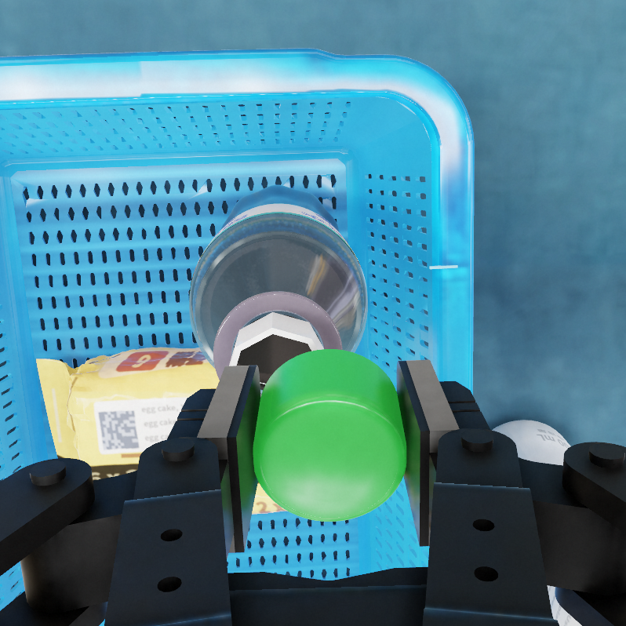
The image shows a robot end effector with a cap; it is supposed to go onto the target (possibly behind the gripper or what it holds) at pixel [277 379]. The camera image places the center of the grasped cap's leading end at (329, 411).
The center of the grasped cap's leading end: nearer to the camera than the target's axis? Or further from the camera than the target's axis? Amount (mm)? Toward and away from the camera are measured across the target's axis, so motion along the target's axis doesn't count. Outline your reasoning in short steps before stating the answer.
Leading end at (329, 411), target at (277, 379)
Gap along the axis ≈ 16.0 mm
Pushed straight on, it lands at (325, 387)
Its miss has a component of 11.8 px further from the camera
Scale that way ≈ 3.98 px/mm
Offset = 11.8 / 3.98 = 3.0 mm
Answer: 3.0 mm further

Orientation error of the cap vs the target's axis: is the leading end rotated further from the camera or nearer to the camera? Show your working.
Leading end at (329, 411)
10 mm back along its center line: (329, 437)
If it were straight, that would be at (332, 428)
The difference has a component of 8.5 px further from the camera
At about 4.54 px/mm, that's 8.5 / 4.54 = 1.9 mm
Its back end leans asin(1.9 / 10) = 11° that way, so its leading end points nearer to the camera
Answer: Nearer

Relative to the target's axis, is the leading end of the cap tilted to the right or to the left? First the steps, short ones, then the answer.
Leading end at (329, 411)
10 mm back along its center line: (329, 437)
If it were straight, that would be at (332, 428)
The difference has a component of 3.3 px to the left
At about 4.85 px/mm, that's 3.3 / 4.85 = 0.7 mm
Its back end leans asin(0.7 / 10) = 4° that way, so its leading end points to the right
Answer: Right

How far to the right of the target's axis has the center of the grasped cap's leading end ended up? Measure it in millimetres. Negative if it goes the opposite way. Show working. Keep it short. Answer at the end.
Leading end at (329, 411), target at (277, 379)
Gap along the axis ≈ 16.0 mm
Pushed straight on, it lands at (325, 387)
Its miss has a component of 46.6 px to the right
Scale that way ≈ 4.19 px/mm
Offset = 46.6 / 4.19 = 11.1 mm
Answer: 11.1

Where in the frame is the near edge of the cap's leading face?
(324, 349)

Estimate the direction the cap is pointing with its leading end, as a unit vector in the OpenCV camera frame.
[-0.01, -0.40, 0.92]

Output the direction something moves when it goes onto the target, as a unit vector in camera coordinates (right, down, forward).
[-0.07, -0.22, 0.97]
